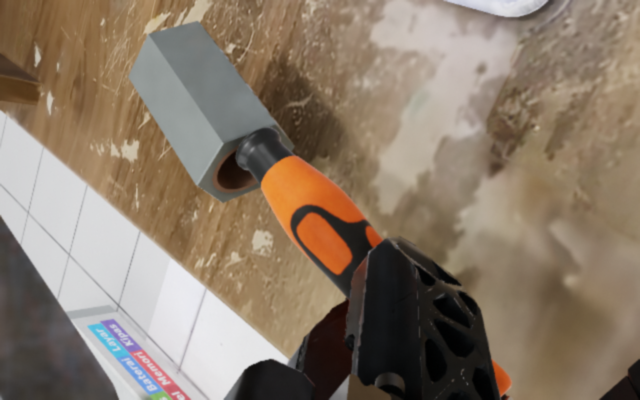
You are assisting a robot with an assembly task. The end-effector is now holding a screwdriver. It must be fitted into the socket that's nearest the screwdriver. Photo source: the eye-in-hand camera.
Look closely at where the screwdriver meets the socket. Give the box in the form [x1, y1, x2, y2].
[80, 20, 450, 390]
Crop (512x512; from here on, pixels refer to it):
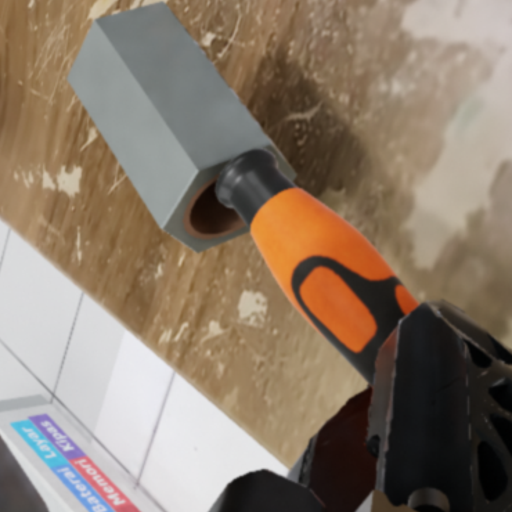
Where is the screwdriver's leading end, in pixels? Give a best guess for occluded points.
(240, 171)
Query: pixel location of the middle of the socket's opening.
(232, 201)
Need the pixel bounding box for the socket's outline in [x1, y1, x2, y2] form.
[189, 166, 273, 234]
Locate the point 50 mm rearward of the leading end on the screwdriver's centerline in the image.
(385, 333)
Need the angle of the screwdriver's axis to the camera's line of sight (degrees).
58°
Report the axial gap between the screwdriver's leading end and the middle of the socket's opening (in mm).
3 mm
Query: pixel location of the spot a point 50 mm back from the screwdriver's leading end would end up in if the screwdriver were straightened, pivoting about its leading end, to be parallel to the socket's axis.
(366, 346)
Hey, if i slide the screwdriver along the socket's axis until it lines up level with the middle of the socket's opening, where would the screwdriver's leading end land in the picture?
(234, 162)
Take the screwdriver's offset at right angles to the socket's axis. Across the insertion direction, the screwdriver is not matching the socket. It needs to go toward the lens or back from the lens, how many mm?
Back from the lens, 13 mm.
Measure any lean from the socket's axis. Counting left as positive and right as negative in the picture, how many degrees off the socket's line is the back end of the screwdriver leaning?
-5°
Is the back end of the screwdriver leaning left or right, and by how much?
Right, 5°
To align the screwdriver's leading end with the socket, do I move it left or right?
Left
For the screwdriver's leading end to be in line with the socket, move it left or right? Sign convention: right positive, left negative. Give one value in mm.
-6
